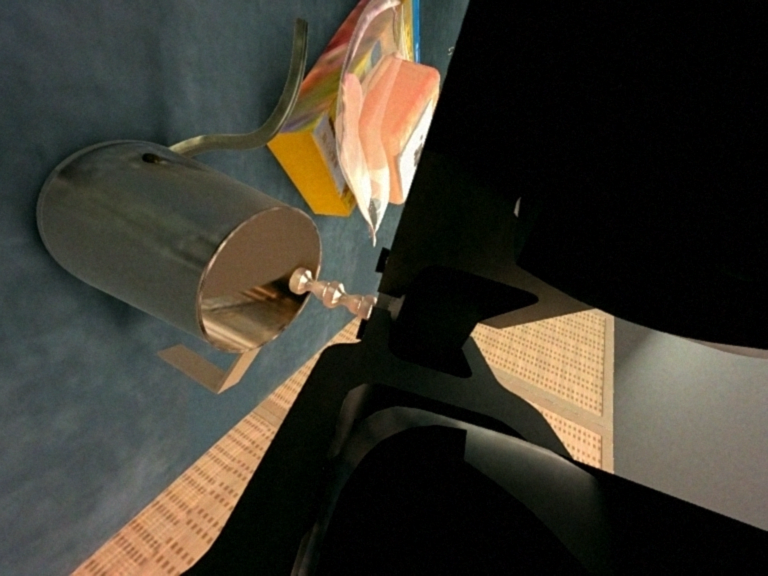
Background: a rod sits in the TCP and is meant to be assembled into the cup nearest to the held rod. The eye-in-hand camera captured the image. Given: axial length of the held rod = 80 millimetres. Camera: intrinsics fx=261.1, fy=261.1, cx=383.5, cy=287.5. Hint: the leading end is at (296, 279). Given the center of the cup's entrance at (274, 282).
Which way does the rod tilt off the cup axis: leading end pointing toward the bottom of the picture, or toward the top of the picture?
Down

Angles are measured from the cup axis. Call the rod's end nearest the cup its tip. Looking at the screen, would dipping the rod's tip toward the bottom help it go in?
No

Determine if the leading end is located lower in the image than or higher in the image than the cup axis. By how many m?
Higher, 0.0054 m

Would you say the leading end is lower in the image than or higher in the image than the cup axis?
Higher

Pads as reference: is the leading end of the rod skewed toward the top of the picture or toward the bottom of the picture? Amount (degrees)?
Up, 1°

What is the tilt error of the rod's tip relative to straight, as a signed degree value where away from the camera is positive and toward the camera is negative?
-6°

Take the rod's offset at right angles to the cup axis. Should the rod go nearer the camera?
Yes
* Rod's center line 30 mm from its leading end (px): (358, 304)
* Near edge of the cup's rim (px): (216, 257)
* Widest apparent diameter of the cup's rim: 154 px
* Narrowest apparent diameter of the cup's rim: 98 px
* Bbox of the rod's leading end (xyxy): [288, 266, 303, 291]
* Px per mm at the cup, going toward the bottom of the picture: 2.4
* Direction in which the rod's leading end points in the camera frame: [-0.92, -0.36, 0.15]
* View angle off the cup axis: 54°
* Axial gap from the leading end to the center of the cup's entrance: 0.0058 m
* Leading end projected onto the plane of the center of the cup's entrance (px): (286, 274)
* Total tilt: 7°
